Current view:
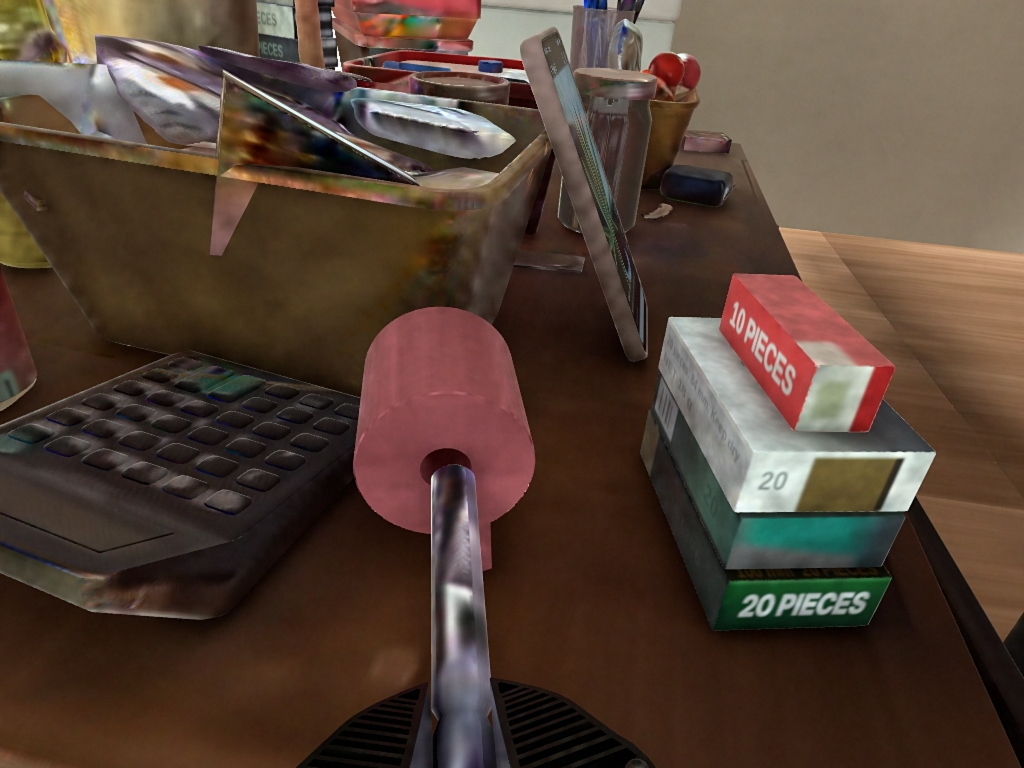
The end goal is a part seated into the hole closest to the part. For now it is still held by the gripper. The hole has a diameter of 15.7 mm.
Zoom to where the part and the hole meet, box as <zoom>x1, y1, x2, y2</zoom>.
<zoom>330, 350, 590, 610</zoom>
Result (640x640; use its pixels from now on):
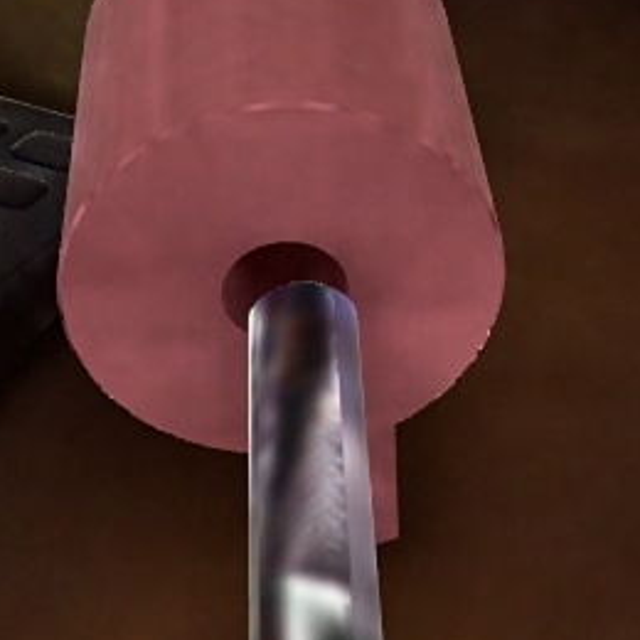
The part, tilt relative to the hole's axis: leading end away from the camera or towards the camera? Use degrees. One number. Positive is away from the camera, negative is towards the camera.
-12
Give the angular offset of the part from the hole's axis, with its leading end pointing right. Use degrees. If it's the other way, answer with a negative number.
2
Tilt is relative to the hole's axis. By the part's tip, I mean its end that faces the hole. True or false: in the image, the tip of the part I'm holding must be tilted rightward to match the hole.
False
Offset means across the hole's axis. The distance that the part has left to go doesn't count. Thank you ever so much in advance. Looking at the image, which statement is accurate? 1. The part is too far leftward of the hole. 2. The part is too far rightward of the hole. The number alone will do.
2
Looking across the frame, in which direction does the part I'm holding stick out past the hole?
To the right.
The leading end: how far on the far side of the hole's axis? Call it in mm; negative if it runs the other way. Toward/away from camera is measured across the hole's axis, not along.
-2
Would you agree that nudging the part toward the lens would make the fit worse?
Yes
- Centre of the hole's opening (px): [285, 292]
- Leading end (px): [302, 301]
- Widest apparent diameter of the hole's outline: 128 px
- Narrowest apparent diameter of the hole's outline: 99 px
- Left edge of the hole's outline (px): [220, 297]
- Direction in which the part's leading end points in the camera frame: [-0.09, -0.69, 0.71]
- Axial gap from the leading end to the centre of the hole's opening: 4 mm
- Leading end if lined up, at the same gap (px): [286, 314]
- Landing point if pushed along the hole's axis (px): [300, 279]
